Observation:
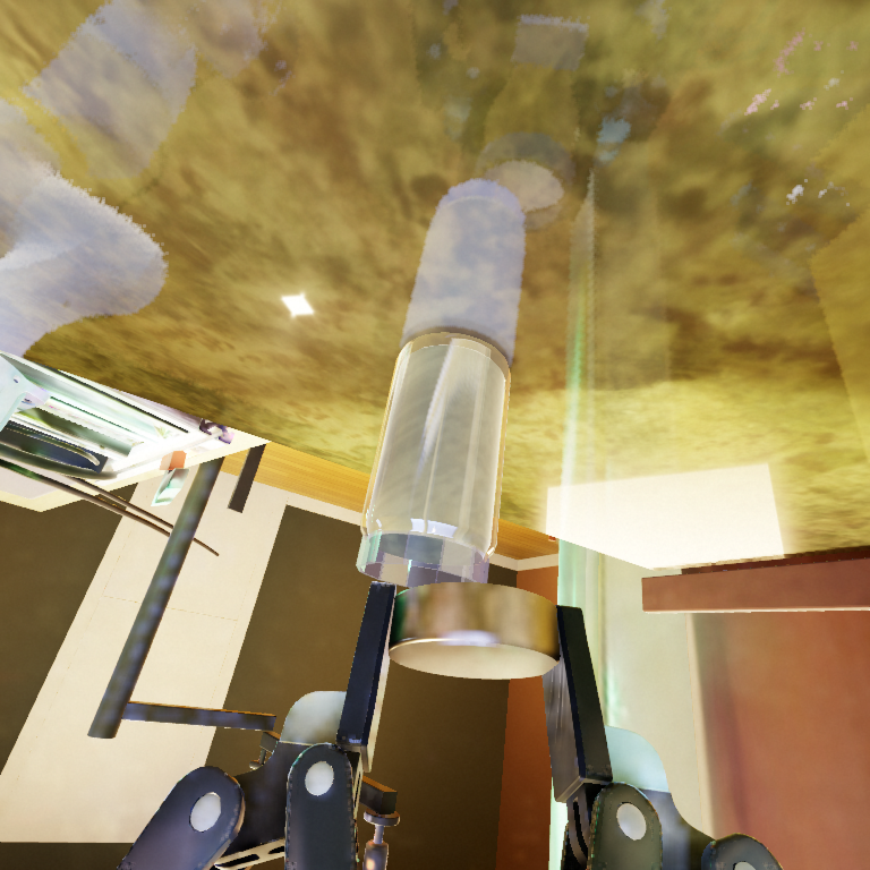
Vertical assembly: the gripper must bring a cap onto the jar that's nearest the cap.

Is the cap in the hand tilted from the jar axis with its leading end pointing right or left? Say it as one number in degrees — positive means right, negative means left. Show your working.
Leading end at (472, 611)
10 mm back along its center line: (471, 650)
If it were straight, that would be at (468, 651)
The difference has a component of 3.1 px right
At about 3.86 px/mm, that's 3.1 / 3.86 = 0.8 mm
Its rear end leans asin(0.8 / 10) = 5° that way, so its leading end points left
Answer: -5
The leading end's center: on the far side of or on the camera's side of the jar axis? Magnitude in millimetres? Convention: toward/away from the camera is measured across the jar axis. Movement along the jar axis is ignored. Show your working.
Leading end at (472, 611), jar at (420, 580)
Gap along the axis ≈ 7.1 mm
Pushed straight on, it lands at (475, 584)
Its miss has a component of 4.4 px towards the camera
Scale that way ≈ 0.58 px/mm
Offset = 4.4 / 0.58 = 7.6 mm
Answer: Camera's side, 7.6 mm
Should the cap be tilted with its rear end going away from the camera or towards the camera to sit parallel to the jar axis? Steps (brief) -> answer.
If it were straight, the cap would be seen about 84° from end-on
It's seen about 73° from end-on
Its rear end leans 84 - 73 = 11° towards the camera, so its leading end points away from the camera
Answer: Away
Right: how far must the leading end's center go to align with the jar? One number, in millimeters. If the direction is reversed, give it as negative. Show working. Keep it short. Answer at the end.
Leading end at (472, 611), jar at (420, 580)
Gap along the axis ≈ 7.1 mm
Pushed straight on, it lands at (475, 584)
Its miss has a component of 54.9 px right
Scale that way ≈ 3.49 px/mm
Offset = 54.9 / 3.49 = 15.7 mm
Answer: -15.7
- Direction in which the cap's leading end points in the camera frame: [0.07, -0.79, 0.61]
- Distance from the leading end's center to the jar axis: 17.5 mm
